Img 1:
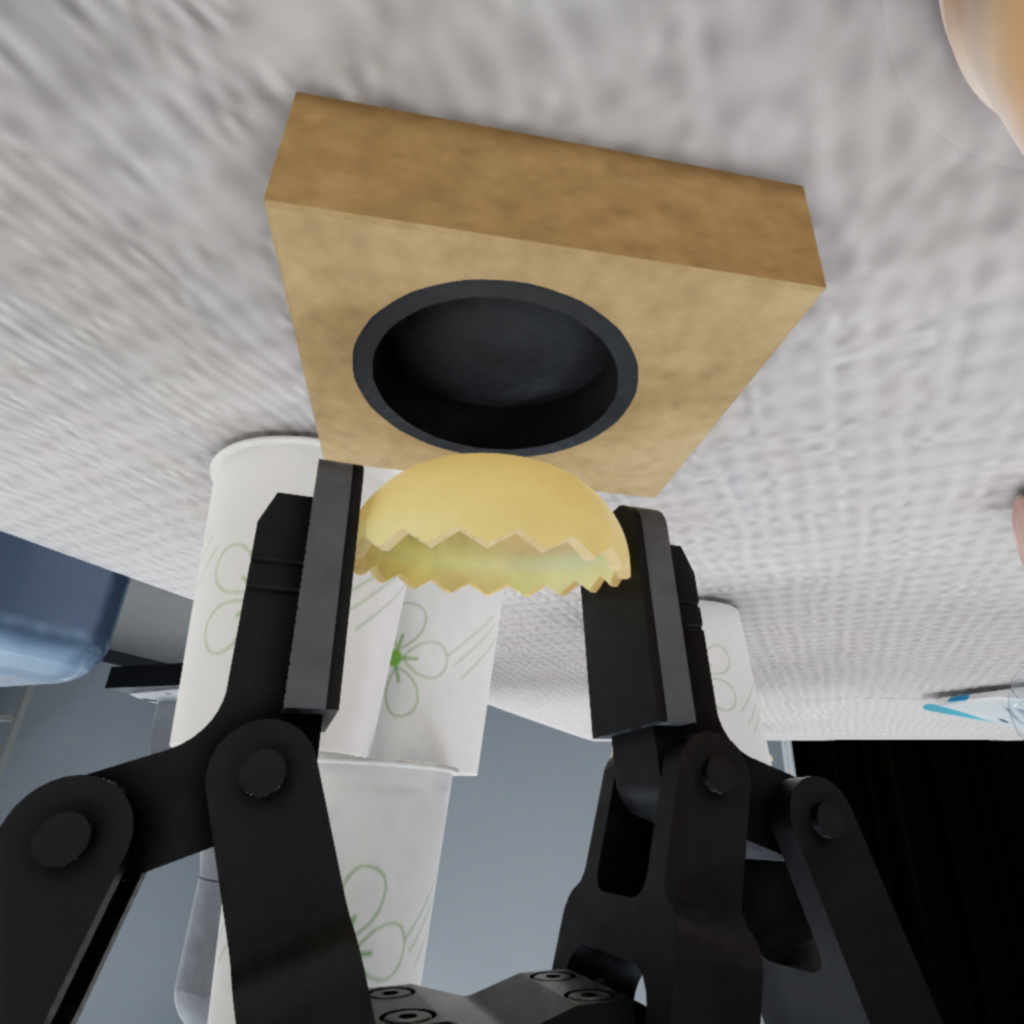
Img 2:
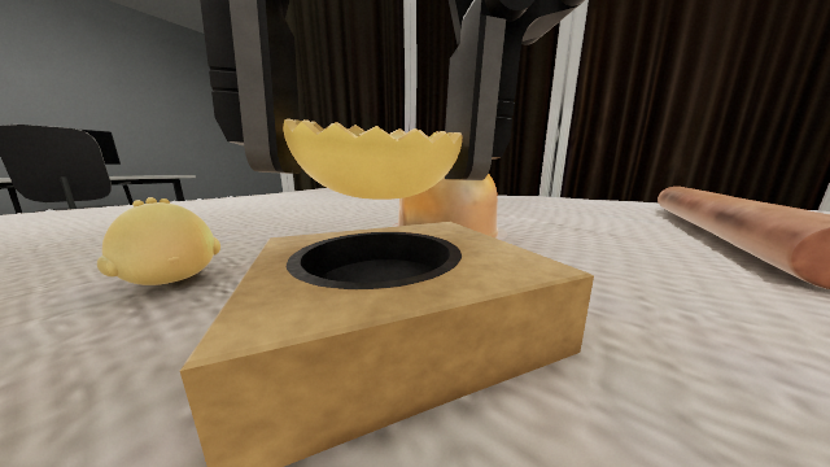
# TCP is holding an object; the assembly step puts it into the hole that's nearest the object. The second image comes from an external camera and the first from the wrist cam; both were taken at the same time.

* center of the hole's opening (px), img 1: (495, 386)
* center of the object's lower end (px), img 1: (493, 472)
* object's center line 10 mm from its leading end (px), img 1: (490, 527)
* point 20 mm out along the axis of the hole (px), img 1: (489, 479)
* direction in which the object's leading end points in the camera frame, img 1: [0.04, -0.96, 0.28]
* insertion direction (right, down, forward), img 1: [0.04, -0.90, 0.43]
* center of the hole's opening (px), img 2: (378, 251)
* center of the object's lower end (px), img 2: (376, 192)
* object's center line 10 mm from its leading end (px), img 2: (377, 158)
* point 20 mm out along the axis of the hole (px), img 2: (375, 188)
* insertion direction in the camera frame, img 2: [0.01, 0.97, 0.25]
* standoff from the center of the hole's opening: 19 mm
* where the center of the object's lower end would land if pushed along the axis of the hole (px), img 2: (379, 250)
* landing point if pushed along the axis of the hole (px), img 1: (498, 385)

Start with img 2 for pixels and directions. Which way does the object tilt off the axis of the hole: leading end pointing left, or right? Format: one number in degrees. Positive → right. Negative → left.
-3

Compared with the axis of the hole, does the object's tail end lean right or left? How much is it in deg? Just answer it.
3° right

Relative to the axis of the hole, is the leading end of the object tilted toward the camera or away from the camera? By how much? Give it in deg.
9° away

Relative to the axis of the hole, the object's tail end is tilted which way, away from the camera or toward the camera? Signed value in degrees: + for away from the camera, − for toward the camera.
-9

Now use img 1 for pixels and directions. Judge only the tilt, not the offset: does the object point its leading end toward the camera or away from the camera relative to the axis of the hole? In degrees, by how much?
9° toward
